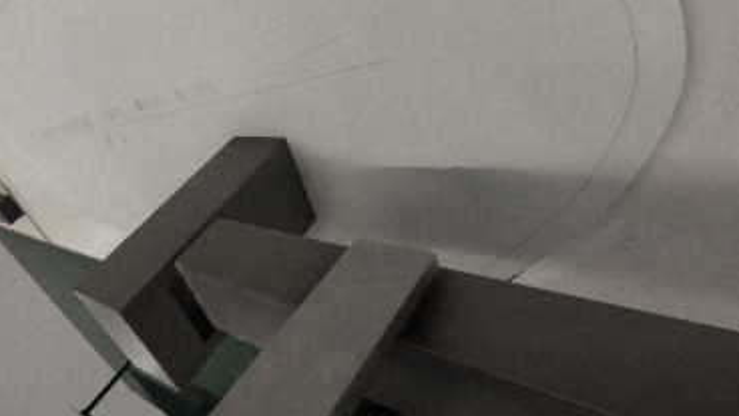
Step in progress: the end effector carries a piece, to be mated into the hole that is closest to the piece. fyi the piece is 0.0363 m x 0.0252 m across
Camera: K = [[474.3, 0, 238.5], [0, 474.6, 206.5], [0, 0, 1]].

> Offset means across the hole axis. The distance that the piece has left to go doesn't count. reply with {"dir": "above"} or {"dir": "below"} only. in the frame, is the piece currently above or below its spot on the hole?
{"dir": "above"}

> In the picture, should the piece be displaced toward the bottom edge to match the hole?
Yes

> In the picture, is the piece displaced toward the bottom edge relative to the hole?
No

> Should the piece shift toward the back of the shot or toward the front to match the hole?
Toward the back

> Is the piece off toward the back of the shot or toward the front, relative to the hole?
Toward the front

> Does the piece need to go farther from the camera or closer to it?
Farther from the camera, by 22 mm.
